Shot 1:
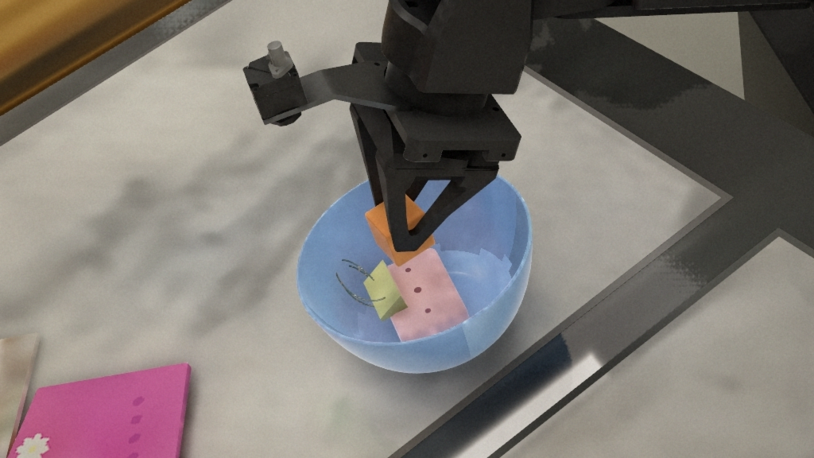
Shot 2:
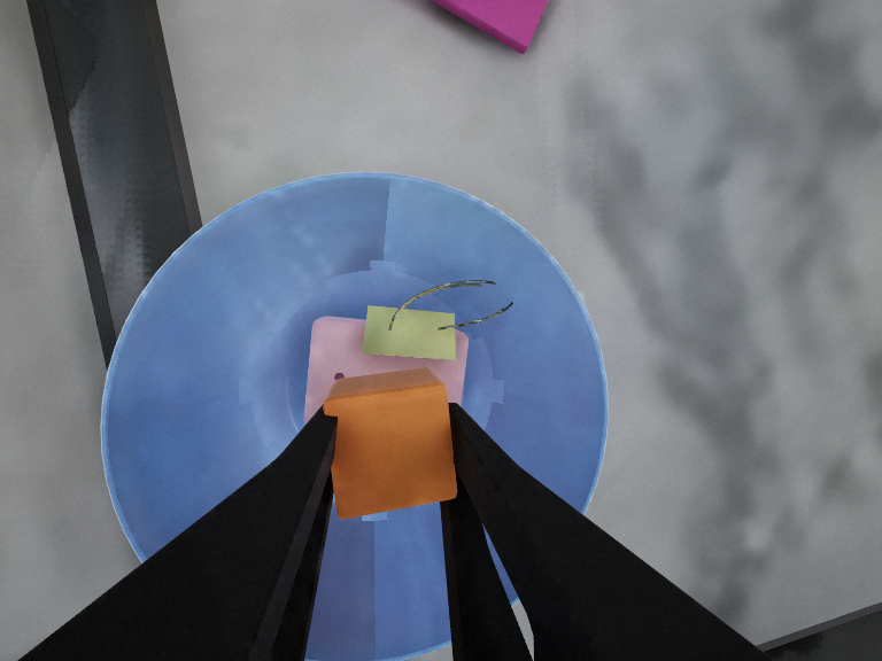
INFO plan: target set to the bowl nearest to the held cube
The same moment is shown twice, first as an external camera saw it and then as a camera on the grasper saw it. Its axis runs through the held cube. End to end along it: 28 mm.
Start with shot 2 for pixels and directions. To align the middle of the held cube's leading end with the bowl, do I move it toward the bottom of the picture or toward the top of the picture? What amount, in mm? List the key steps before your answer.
Leading end at [388, 418], bowl at [382, 424]
Gap along the axis ≈ 2.1 mm
Pushed straight in, it lands at [387, 416]
Its miss has a component of 6.9 px toward the top of the picture
Scale that way ≈ 3.33 px/mm
Offset = 6.9 / 3.33 = 2.1 mm
=> 2.1 mm down

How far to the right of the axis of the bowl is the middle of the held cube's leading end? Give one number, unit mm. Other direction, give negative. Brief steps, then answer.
Leading end at [388, 418], bowl at [382, 424]
Gap along the axis ≈ 2.1 mm
Pushed straight in, it lands at [387, 416]
Its miss has a component of 5.1 px right
Scale that way ≈ 3.39 px/mm
Offset = 5.1 / 3.39 = 1.5 mm
=> +1.5
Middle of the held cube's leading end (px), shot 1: [406, 244]
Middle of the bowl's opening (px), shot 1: [411, 246]
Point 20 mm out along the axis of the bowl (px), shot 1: [401, 224]
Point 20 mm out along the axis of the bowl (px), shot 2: [385, 445]
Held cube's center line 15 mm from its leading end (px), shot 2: [390, 434]
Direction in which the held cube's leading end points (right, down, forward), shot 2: [-0.17, -0.05, 0.98]
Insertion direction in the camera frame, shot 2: [-0.18, -0.03, 0.98]
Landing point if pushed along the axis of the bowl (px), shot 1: [407, 246]
